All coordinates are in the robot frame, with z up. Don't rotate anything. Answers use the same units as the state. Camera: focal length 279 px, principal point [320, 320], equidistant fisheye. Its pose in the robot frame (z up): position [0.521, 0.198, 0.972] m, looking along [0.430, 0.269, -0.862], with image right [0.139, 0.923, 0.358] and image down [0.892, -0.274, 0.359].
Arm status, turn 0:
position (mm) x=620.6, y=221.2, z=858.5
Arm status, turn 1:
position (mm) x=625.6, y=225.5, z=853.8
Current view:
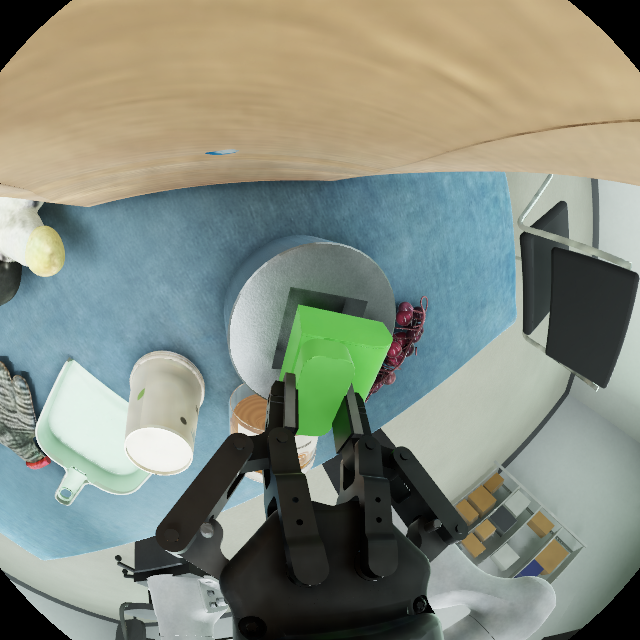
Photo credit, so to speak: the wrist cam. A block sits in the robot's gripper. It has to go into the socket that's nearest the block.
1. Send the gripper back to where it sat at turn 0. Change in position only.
x=-5.0, y=-4.3, z=4.7

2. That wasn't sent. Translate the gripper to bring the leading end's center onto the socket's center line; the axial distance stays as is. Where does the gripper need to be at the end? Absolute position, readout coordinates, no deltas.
x=617.2, y=224.5, z=853.8

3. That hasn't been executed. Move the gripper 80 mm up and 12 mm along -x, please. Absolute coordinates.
x=613.6, y=225.5, z=933.8
